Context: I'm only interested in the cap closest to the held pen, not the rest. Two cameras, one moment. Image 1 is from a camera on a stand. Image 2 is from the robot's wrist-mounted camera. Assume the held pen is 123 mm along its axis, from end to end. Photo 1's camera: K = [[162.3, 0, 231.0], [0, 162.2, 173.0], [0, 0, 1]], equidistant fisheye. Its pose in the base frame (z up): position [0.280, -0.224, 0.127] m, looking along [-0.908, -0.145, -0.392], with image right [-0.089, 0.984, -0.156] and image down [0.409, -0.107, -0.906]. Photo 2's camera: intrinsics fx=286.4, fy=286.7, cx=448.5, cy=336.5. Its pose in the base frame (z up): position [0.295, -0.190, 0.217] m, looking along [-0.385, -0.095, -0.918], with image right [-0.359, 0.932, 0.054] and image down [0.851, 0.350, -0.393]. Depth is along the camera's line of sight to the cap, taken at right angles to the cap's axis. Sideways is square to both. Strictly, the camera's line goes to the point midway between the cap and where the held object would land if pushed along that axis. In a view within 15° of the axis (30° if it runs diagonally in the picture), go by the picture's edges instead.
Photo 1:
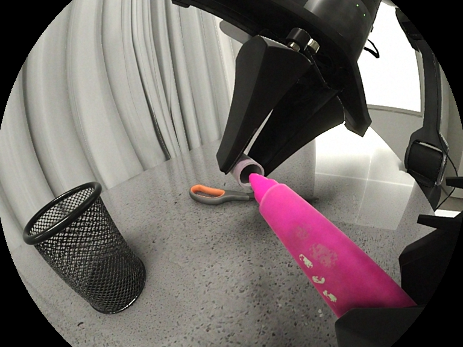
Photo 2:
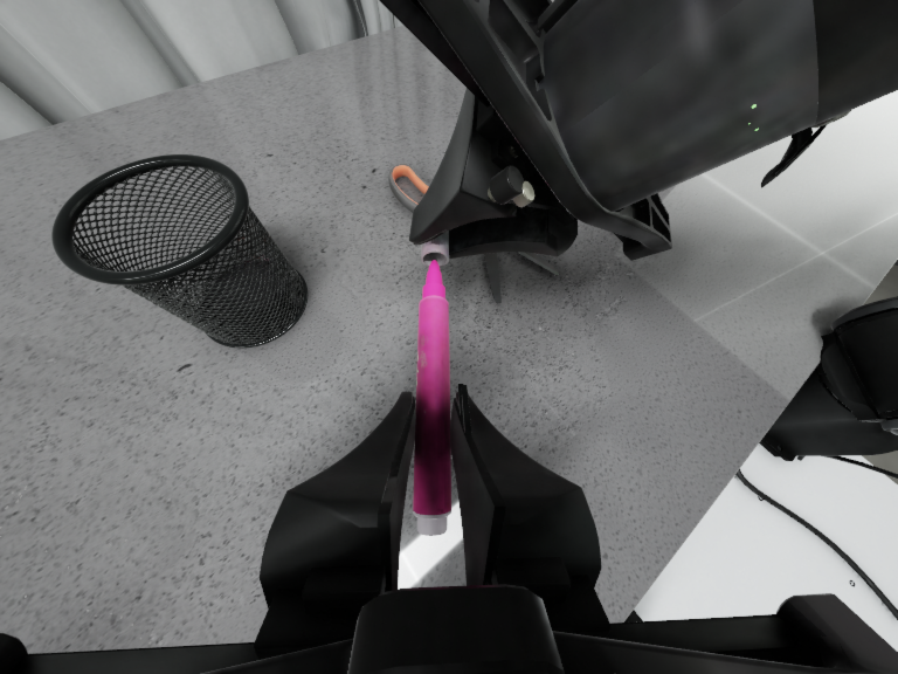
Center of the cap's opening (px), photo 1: [251, 175]
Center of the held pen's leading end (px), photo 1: [251, 175]
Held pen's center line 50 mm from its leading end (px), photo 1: [317, 244]
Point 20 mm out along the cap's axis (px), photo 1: [270, 193]
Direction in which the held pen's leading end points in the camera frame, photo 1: [-0.29, -0.38, 0.88]
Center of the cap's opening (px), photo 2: [434, 259]
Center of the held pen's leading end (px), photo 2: [434, 260]
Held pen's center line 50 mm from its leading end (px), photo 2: [433, 350]
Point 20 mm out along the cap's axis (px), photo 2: [434, 292]
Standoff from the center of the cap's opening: 1 mm
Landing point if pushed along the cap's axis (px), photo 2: [434, 259]
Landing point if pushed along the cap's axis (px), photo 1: [250, 175]
